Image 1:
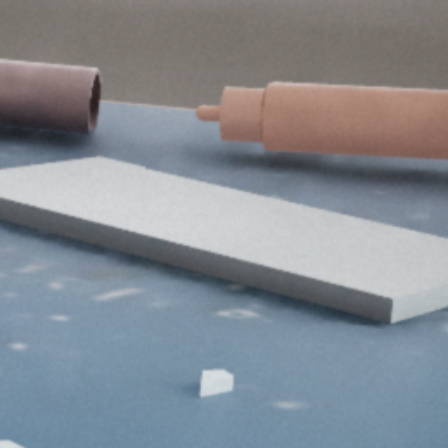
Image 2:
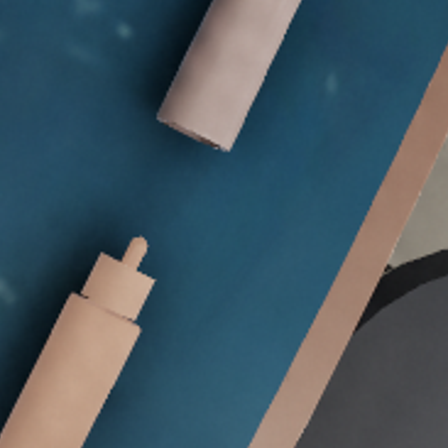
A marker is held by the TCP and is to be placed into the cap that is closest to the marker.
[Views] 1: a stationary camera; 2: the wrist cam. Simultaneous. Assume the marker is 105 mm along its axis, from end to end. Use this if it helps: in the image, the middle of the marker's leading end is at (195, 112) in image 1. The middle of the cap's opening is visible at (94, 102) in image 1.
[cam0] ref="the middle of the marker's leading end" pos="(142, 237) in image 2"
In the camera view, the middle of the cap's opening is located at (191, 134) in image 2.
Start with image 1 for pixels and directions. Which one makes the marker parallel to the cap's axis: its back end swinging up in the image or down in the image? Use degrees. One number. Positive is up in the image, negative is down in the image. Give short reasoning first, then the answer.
Leading end at (195, 112)
30 mm back along its center line: (376, 121)
If it were straight, that would be at (376, 130)
The difference has a component of 8.7 px up in the image
At about 6.1 px/mm, that's 8.7 / 6.1 = 1.4 mm
Its back end leans asin(1.4 / 30) = 3° that way, so its leading end points down in the image
Answer: -3
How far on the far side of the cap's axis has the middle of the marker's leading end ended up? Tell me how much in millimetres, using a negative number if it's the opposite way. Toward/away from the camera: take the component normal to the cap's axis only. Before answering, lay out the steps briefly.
Image 1: leading end at (195, 112), cap at (94, 102)
Image 2: leading end at (142, 237), cap at (191, 134)
Let g be the gap along the axis, d the offset away from image 1's camera, and s the offset downward in image 1
s ≈ 0.1 mm
In image 1 it looks 17.0 mm out along the axis: 0.99 g + 0.16 d = 17.0
In image 2 it looks 0.0 mm across the axis (right is positive): 0.84 d - 0.54 s = 0.0
Solving: g = 17.2 mm, d = 0.1 mm
Answer: 0.1
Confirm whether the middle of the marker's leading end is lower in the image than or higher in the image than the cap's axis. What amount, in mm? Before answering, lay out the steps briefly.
Leading end at (195, 112), cap at (94, 102)
Gap along the axis ≈ 17.2 mm
Pushed straight in, it lands at (94, 102)
Its miss has a component of 0.7 px down in the image
Scale that way ≈ 5.93 px/mm
Offset = 0.7 / 5.93 = 0.1 mm
Answer: Lower, 0.1 mm
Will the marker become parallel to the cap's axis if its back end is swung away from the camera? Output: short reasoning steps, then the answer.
If it were straight, the marker would be seen about 84° from end-on
It's seen about 80° from end-on
Its back end leans 84 - 80 = 4° toward the camera, so its leading end points away from the camera
Answer: Yes
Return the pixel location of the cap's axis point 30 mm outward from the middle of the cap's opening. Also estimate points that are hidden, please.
(271, 119)
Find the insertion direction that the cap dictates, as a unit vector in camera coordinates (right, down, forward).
[-0.98, -0.11, 0.18]
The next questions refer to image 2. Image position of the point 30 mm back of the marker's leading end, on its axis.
(53, 414)
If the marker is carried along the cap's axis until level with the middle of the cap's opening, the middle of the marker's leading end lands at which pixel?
(192, 134)
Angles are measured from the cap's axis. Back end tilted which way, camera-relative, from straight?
Toward the camera.
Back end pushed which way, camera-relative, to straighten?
Away from the camera.
